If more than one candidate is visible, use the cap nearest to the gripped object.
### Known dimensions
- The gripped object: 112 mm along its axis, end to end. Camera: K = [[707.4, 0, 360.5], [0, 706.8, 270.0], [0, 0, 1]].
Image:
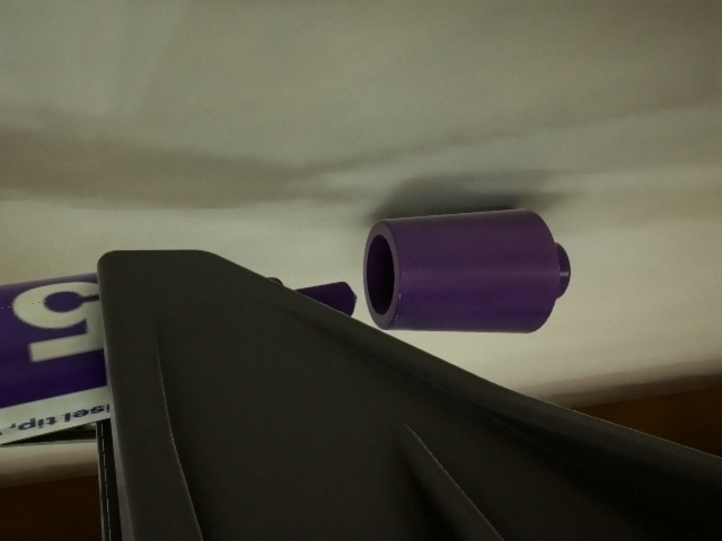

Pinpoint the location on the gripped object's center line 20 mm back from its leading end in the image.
(218, 322)

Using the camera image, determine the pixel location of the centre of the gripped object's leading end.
(357, 297)

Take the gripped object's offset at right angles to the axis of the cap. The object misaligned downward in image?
Yes

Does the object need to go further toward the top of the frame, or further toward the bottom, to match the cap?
Further toward the top

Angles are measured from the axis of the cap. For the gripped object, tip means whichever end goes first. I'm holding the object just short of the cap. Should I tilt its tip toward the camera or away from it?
Toward the camera.

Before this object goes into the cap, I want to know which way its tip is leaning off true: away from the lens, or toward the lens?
Away from the lens

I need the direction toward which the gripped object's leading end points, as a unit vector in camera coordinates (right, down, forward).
[0.84, -0.14, 0.52]

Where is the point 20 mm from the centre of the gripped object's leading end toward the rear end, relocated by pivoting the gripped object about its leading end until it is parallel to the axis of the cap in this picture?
(209, 302)

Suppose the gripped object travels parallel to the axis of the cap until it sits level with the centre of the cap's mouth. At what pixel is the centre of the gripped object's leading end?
(380, 296)

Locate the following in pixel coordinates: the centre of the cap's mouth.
(379, 275)

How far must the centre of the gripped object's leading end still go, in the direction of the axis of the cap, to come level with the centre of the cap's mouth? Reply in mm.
3.4 mm
